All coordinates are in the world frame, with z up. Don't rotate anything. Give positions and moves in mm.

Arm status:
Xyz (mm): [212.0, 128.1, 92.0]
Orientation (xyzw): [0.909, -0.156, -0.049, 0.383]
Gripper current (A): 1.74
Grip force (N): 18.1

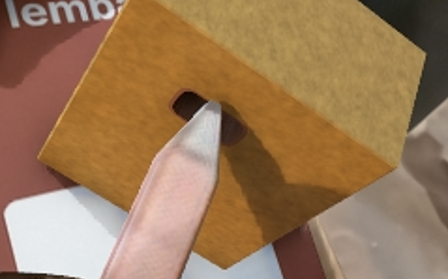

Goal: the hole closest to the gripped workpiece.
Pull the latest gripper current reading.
1.74 A

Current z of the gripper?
92.0 mm
